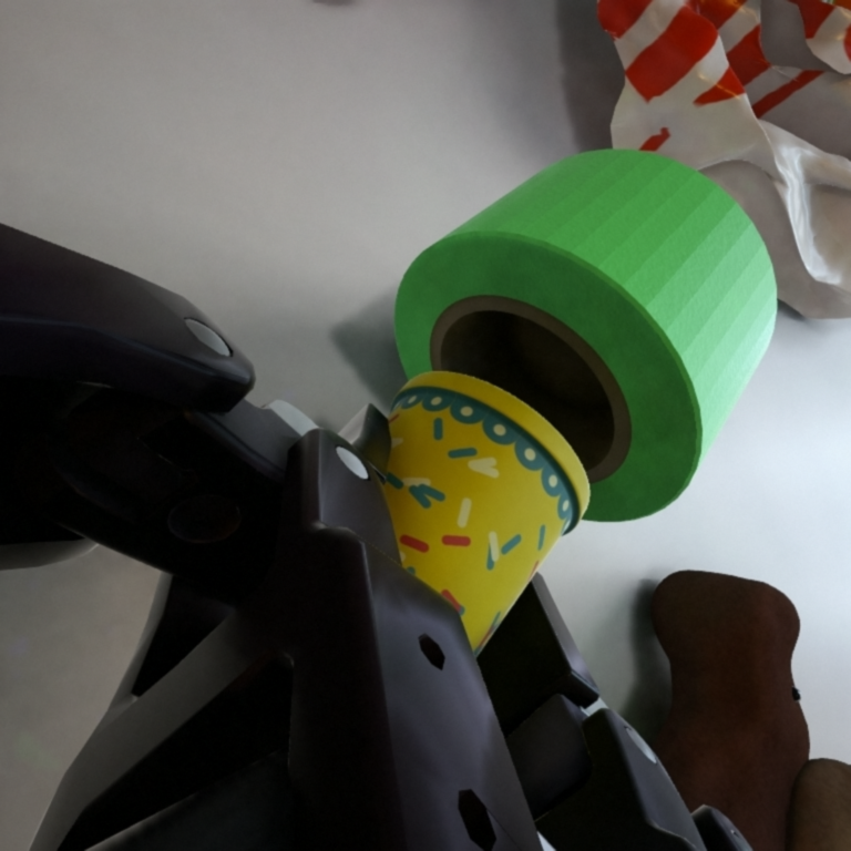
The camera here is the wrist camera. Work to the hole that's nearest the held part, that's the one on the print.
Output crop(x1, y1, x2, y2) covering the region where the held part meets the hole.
crop(250, 180, 710, 640)
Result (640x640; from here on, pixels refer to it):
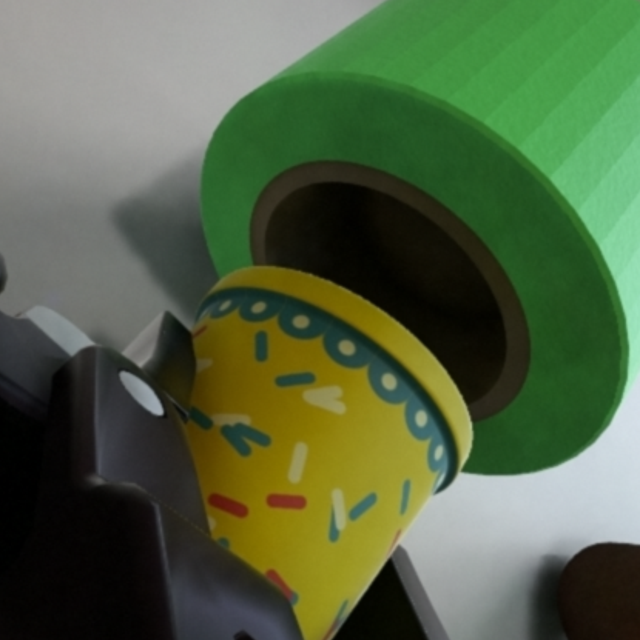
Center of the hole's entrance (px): (372, 304)
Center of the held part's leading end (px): (330, 378)
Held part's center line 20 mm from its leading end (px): (260, 475)
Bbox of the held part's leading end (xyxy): [210, 264, 474, 476]
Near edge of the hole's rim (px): (443, 226)
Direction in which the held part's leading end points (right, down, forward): [0.57, -0.68, 0.46]
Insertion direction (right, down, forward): [0.64, -0.61, 0.47]
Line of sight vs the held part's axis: 61°
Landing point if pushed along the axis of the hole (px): (392, 311)
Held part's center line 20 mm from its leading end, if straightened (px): (251, 465)
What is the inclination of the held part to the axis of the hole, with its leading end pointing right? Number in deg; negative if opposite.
-6
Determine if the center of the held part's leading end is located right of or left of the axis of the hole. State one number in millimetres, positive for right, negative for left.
+3.3
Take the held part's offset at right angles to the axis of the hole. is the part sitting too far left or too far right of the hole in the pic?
too far right
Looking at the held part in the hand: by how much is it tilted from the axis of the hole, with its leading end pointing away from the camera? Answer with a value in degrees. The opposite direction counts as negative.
-1
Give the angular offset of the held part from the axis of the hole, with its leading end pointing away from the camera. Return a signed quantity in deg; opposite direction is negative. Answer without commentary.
-1
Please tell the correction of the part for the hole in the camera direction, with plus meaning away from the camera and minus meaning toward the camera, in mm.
+2.2 mm
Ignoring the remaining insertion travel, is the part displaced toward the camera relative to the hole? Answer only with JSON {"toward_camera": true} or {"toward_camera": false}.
{"toward_camera": true}
